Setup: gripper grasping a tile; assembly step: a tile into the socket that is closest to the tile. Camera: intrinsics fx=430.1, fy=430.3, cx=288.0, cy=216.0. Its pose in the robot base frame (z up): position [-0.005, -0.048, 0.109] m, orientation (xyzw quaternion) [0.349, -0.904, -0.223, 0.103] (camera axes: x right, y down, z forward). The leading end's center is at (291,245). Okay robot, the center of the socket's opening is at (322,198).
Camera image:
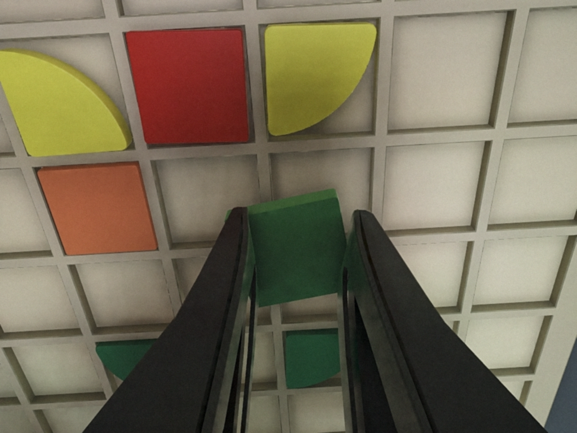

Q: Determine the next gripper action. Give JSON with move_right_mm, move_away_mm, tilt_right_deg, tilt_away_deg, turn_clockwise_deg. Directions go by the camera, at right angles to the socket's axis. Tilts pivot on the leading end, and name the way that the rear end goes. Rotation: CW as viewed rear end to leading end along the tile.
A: {"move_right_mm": 9.2, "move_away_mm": -3.1, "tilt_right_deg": 0, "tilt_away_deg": 1, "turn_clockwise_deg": 9}
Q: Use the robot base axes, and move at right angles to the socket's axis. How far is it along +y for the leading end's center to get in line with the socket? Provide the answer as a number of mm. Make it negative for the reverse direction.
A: -9
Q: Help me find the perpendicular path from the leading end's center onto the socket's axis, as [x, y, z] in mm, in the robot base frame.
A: [-3.4, -9.1, 0.0]
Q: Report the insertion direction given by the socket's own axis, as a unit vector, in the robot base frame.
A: [0.00, 0.00, -1.00]
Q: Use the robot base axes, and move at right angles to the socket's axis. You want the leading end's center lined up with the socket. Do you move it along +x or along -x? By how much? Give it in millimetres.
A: -x, 3 mm
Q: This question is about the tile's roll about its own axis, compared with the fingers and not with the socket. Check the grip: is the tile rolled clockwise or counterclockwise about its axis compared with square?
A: Counterclockwise
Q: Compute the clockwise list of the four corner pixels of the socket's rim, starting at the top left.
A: (268,153), (374,147), (370,237), (275,243)
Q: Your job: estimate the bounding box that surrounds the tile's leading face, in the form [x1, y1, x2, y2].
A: [225, 186, 352, 296]
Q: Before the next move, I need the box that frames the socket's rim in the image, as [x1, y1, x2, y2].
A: [268, 147, 374, 243]
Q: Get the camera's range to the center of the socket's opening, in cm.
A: 11.5 cm
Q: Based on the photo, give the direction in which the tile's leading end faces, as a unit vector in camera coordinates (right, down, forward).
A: [-0.02, -0.46, 0.89]
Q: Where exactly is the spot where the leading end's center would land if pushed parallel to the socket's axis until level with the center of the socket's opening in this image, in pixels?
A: (289,213)
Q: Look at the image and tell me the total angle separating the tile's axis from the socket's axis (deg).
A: 1°
